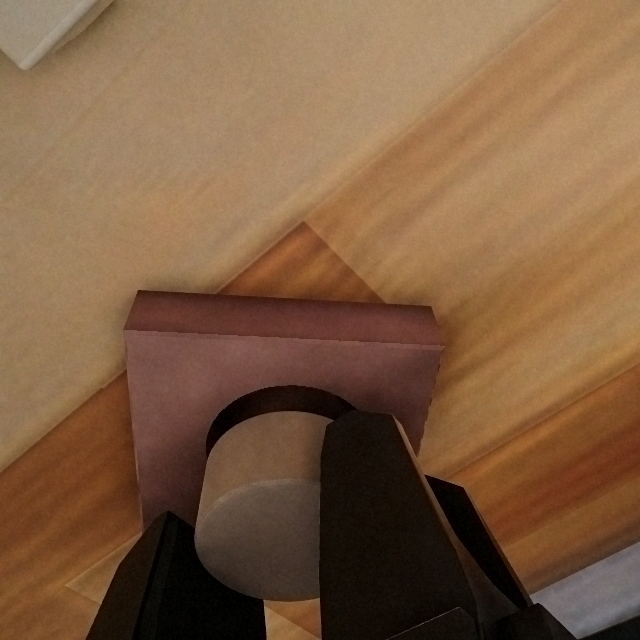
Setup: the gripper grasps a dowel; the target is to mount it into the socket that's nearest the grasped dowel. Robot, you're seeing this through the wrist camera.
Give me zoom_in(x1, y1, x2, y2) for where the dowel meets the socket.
zoom_in(180, 290, 490, 600)
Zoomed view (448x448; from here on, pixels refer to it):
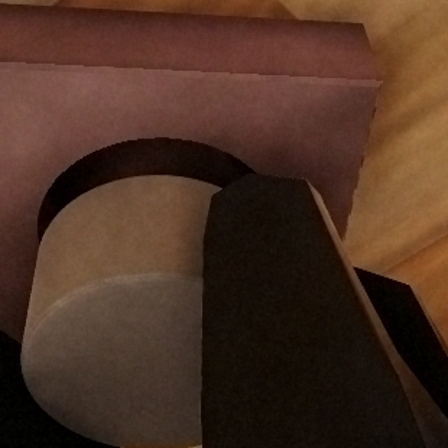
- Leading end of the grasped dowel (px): (159, 263)
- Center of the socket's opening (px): (158, 231)
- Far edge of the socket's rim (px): (159, 312)
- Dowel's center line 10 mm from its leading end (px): (157, 335)
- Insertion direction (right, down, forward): [-0.04, -0.55, 0.83]
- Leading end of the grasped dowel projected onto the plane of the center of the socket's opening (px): (159, 241)
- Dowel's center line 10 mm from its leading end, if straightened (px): (159, 336)
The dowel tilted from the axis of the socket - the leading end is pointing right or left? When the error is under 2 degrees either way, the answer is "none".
none
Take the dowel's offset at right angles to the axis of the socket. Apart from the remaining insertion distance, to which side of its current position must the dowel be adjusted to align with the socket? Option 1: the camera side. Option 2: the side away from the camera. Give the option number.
1
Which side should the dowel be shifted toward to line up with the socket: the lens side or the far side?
the lens side
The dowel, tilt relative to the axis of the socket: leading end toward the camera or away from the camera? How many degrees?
Away, 1 degree
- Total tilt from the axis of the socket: 1 degree
